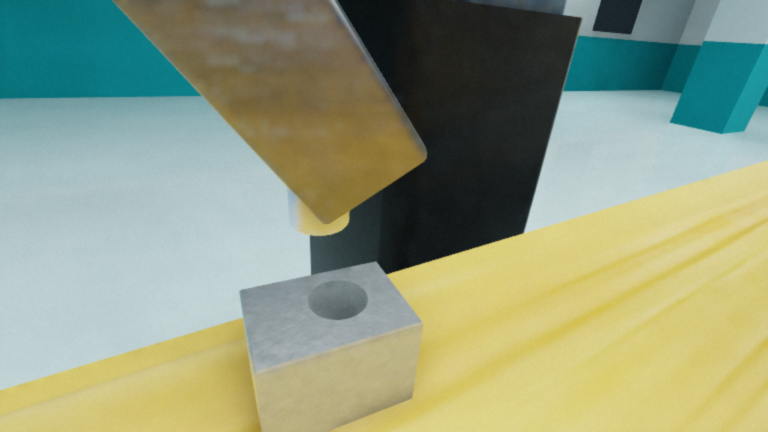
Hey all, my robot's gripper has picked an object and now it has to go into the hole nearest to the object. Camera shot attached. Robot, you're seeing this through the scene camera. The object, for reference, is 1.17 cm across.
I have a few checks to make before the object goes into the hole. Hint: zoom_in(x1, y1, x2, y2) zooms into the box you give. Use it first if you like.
zoom_in(210, 190, 400, 380)
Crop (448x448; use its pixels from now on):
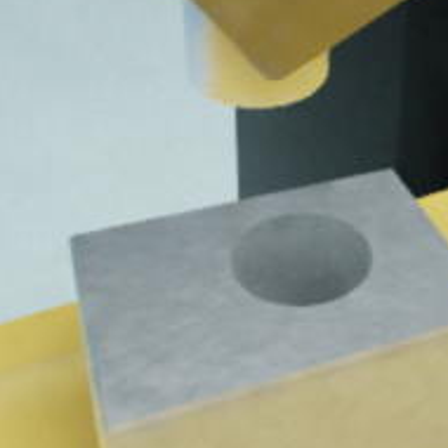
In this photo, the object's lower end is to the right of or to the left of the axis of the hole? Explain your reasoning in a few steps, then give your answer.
Bottom at [258, 73], hole at [302, 256]
Gap along the axis ≈ 20.5 mm
Pushed straight in, it lands at [261, 263]
Its miss has a component of 40.7 px to the left
Scale that way ≈ 10.52 px/mm
Offset = 40.7 / 10.52 = 3.9 mm
So: Left
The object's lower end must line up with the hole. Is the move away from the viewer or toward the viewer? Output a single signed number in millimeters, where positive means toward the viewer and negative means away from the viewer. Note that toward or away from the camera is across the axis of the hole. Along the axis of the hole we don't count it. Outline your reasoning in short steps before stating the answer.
Bottom at [258, 73], hole at [302, 256]
Gap along the axis ≈ 20.5 mm
Pushed straight in, it lands at [261, 263]
Its miss has a component of 5.1 px toward the viewer
Scale that way ≈ 6.86 px/mm
Offset = 5.1 / 6.86 = 0.7 mm
So: -0.7
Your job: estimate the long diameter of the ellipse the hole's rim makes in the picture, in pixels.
142
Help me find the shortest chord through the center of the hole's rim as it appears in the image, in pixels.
93
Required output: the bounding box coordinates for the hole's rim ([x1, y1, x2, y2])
[230, 213, 372, 306]
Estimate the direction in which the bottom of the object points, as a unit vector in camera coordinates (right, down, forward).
[-0.07, 0.88, 0.47]
